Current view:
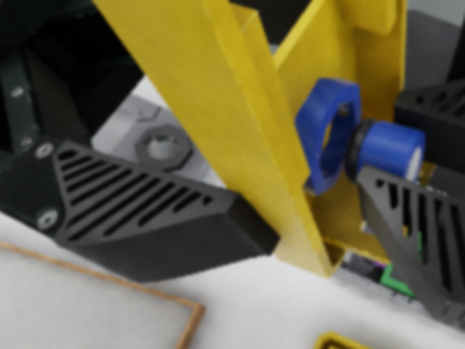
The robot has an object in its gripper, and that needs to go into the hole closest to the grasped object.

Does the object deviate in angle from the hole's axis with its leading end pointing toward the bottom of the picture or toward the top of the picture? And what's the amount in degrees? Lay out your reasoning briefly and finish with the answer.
Leading end at (356, 149)
10 mm back along its center line: (385, 157)
If it were straight, that would be at (385, 159)
The difference has a component of 1.1 px toward the top of the picture
At about 3.17 px/mm, that's 1.1 / 3.17 = 0.3 mm
Its back end leans asin(0.3 / 10) = 2° that way, so its leading end points toward the bottom of the picture
So: down, 2°
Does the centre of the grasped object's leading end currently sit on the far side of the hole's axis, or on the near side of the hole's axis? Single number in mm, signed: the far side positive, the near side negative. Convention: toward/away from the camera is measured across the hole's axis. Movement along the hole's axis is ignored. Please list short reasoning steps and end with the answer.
Leading end at (356, 149), hole at (338, 140)
Gap along the axis ≈ 6.8 mm
Pushed straight in, it lands at (337, 142)
Its miss has a component of 0.0 px to the near side
Scale that way ≈ 1.0 px/mm
Offset = 0.0 / 1.0 = 0.0 mm
So: 0.0
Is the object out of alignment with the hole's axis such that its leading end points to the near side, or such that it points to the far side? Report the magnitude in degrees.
far side, 4°
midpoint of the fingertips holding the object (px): (383, 157)
